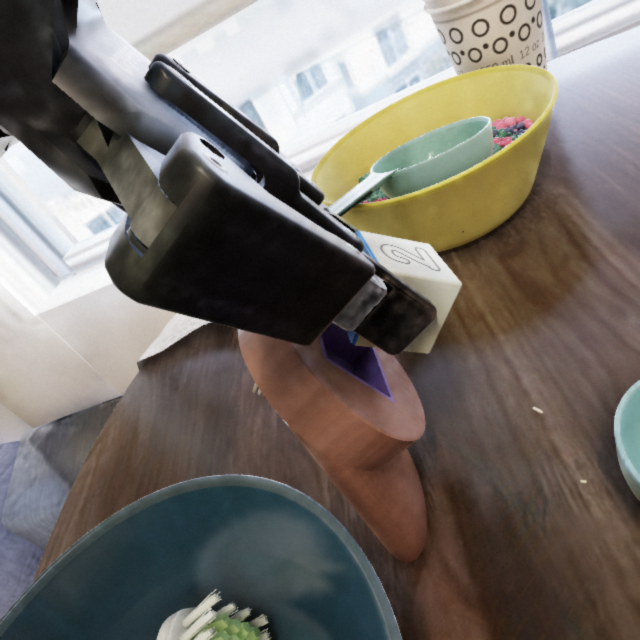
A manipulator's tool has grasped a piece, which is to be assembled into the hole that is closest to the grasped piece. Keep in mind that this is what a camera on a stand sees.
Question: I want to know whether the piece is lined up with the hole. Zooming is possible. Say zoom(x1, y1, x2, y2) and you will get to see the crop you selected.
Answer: zoom(230, 200, 500, 470)
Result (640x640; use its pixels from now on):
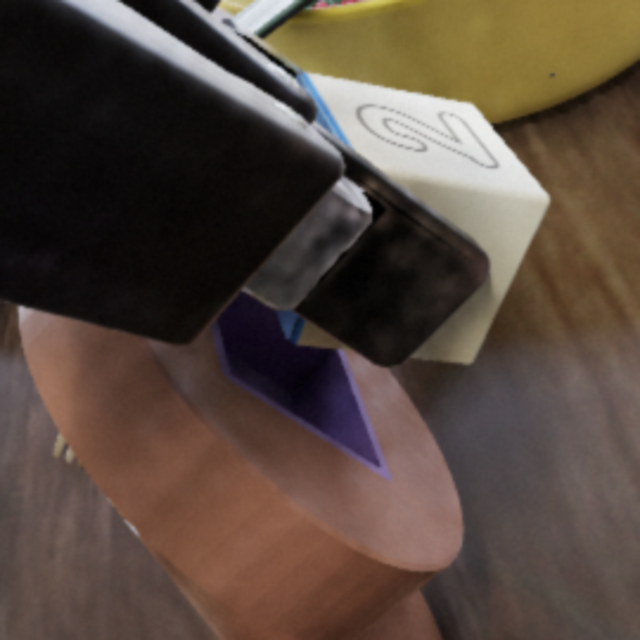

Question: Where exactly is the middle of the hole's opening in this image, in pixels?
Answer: [289, 360]

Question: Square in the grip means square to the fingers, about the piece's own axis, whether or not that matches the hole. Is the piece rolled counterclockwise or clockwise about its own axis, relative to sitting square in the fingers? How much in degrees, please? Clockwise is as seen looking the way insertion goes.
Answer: 1 degree clockwise

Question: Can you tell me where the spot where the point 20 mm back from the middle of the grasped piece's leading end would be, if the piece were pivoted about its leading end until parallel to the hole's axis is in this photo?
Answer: [445, 212]

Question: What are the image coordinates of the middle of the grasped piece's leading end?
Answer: [353, 299]

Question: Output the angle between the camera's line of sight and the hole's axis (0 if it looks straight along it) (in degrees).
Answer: 70

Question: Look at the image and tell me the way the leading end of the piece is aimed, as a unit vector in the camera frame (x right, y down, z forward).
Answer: [-0.28, 0.82, 0.50]

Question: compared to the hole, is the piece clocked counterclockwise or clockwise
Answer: counterclockwise

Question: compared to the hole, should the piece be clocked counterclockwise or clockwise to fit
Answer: clockwise

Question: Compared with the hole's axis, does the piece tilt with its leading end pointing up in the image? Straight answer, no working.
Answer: No

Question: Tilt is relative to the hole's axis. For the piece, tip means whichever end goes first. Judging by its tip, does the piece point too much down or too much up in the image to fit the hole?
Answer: down

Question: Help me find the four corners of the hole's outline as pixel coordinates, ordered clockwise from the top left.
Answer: [200, 255], [337, 348], [383, 470], [230, 374]

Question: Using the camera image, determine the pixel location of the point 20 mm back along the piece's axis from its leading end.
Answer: [398, 191]

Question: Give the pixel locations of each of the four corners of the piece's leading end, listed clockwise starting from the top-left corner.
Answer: [239, 235], [408, 259], [475, 368], [287, 347]

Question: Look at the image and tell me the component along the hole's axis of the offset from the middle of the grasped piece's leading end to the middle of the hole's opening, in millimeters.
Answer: 14.6

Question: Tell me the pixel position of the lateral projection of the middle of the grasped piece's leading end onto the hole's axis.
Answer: [353, 300]

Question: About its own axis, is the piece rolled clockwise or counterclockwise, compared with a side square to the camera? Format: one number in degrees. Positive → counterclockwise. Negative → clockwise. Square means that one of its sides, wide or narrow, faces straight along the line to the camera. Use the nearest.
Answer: 30

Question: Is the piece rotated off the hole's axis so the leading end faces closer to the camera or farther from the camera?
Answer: Farther
